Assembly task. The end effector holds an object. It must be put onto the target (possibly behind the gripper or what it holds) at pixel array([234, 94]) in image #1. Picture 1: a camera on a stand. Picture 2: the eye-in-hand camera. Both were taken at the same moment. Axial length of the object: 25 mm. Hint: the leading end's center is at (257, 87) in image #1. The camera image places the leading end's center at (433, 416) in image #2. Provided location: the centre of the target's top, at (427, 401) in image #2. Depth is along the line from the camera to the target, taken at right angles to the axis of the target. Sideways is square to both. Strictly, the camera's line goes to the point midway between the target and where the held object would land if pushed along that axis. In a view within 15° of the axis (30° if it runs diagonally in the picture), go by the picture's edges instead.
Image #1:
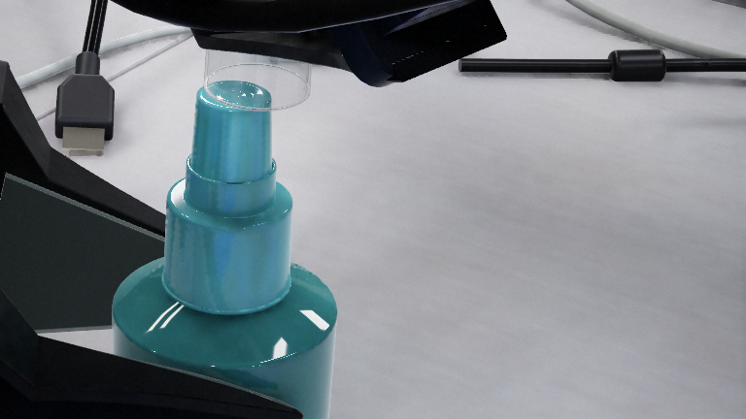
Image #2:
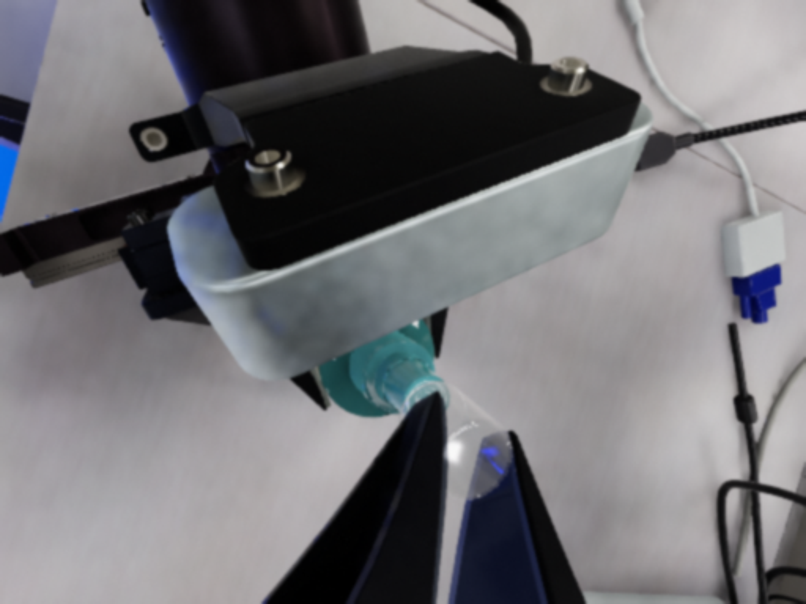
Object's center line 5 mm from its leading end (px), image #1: (258, 63)
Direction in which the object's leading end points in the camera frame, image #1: [-0.09, 0.86, 0.50]
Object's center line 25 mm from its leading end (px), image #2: (475, 460)
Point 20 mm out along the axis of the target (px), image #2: (459, 429)
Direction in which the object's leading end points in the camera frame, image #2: [-0.30, -0.13, 0.94]
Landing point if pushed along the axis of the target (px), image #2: (431, 414)
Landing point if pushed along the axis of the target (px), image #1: (256, 94)

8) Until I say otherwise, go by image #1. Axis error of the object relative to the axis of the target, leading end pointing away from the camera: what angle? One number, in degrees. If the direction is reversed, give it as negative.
1

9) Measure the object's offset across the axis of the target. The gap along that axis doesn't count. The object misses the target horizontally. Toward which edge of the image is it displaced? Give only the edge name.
right

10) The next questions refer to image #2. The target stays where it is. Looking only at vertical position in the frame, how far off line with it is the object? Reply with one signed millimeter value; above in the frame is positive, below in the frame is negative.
-2.1 mm
